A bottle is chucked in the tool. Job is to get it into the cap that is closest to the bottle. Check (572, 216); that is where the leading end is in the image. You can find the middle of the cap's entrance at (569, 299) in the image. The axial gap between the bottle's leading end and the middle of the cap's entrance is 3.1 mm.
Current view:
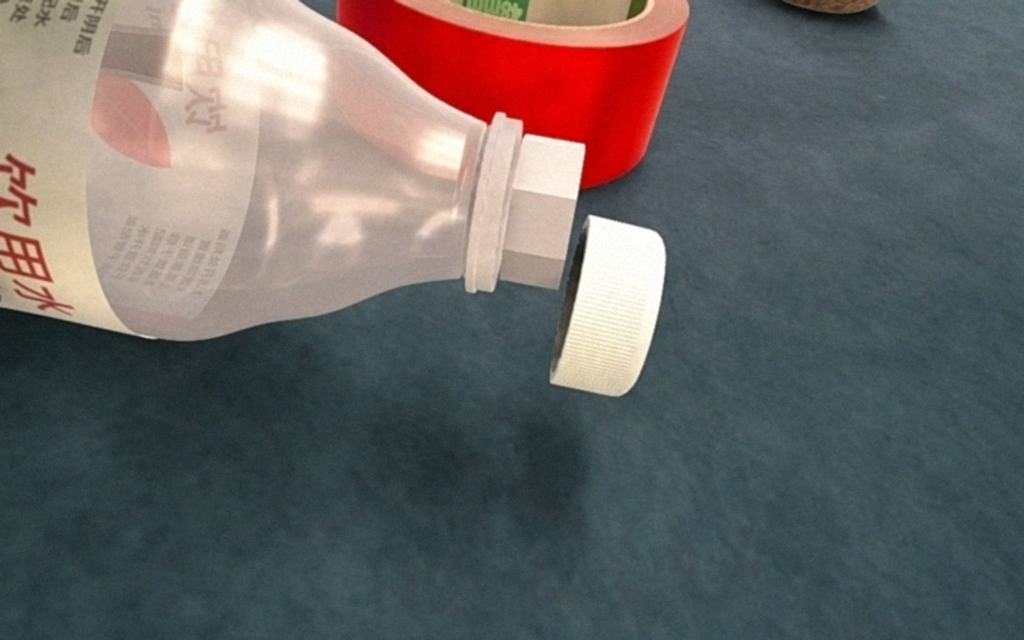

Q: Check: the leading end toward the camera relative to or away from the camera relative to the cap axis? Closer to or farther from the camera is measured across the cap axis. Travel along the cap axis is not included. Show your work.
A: Leading end at (572, 216), cap at (569, 299)
Gap along the axis ≈ 3.1 mm
Pushed straight in, it lands at (589, 220)
Its miss has a component of 2.1 px toward the camera
Scale that way ≈ 0.39 px/mm
Offset = 2.1 / 0.39 = 5.4 mm
So: toward

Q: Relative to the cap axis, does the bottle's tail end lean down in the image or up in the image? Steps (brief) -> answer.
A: Leading end at (572, 216)
50 mm back along its center line: (296, 169)
If it were straight, that would be at (295, 154)
The difference has a component of 13.3 px down in the image
At about 5.67 px/mm, that's 13.3 / 5.67 = 2.3 mm
Its tail end leans asin(2.3 / 50) = 3° that way, so its leading end points up in the image
So: down

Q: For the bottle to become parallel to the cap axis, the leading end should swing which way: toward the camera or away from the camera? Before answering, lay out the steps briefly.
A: If it were straight, the bottle would be seen about 87° from end-on
It's seen about 89° from end-on
Its tail end leans 89 - 87 = 2° away from the camera, so its leading end points toward the camera
So: away

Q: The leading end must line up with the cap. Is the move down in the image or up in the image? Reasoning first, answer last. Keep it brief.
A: Leading end at (572, 216), cap at (569, 299)
Gap along the axis ≈ 3.1 mm
Pushed straight in, it lands at (589, 220)
Its miss has a component of 81.3 px up in the image
Scale that way ≈ 5.55 px/mm
Offset = 81.3 / 5.55 = 14.6 mm
So: down

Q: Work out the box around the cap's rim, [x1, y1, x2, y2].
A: [552, 225, 587, 372]

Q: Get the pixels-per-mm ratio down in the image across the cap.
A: 5.4

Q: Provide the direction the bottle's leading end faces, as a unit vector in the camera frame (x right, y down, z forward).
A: [0.98, 0.17, -0.03]

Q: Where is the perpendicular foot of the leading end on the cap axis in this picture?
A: (552, 295)

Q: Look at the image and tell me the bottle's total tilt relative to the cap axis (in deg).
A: 3°
